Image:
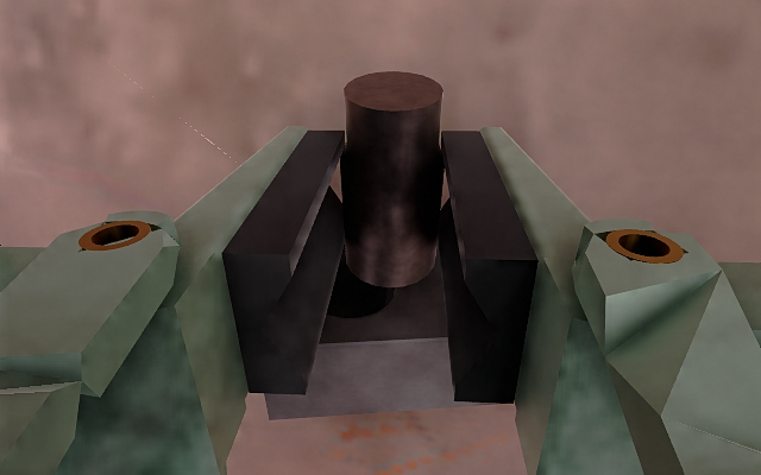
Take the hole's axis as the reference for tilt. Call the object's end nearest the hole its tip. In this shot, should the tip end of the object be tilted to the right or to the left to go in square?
It should be tilted to the left.
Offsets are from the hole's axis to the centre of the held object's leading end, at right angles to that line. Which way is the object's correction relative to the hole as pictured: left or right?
Left
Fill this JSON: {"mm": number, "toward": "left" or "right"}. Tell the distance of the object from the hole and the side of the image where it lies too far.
{"mm": 9, "toward": "right"}
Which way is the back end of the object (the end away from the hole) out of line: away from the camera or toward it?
Away from the camera
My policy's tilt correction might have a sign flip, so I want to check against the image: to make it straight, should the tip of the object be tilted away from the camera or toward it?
The tip should be tilted away from the camera.
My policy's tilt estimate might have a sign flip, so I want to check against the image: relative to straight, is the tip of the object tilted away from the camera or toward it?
The tip is tilted toward the camera.
